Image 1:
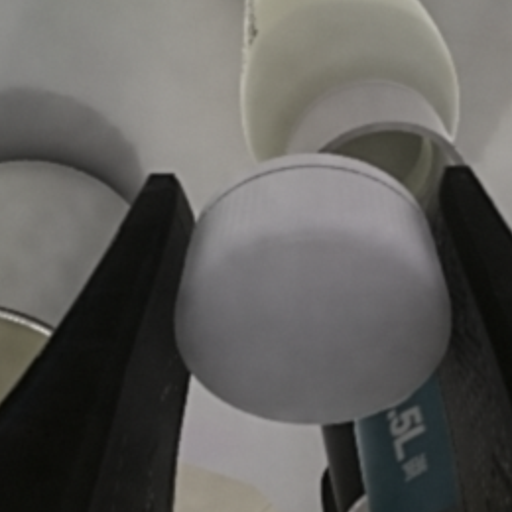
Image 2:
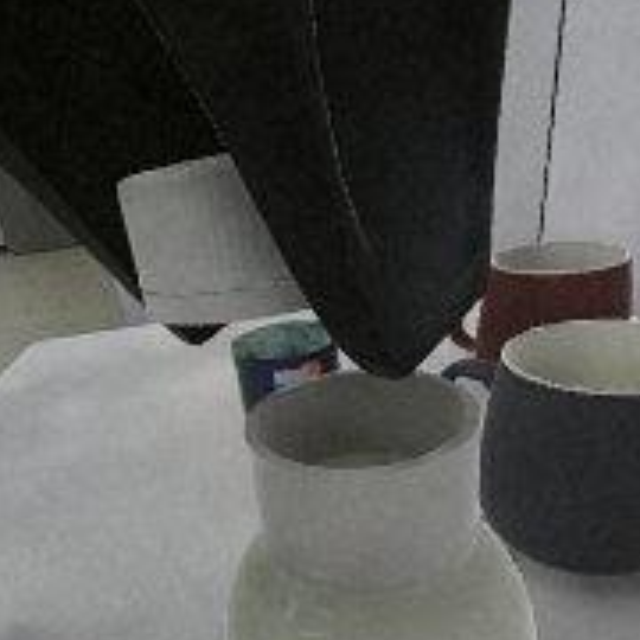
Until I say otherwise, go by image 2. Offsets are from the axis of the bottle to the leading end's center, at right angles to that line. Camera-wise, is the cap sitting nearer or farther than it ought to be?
farther
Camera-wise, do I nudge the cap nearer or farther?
nearer
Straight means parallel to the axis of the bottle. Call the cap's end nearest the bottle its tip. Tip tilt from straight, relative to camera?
4° toward the camera.
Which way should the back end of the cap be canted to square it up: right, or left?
It should be canted right.
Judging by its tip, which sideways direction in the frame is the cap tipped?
Right
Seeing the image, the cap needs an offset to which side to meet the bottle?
The right
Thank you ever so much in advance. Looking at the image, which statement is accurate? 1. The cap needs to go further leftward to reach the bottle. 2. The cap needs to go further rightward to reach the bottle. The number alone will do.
2
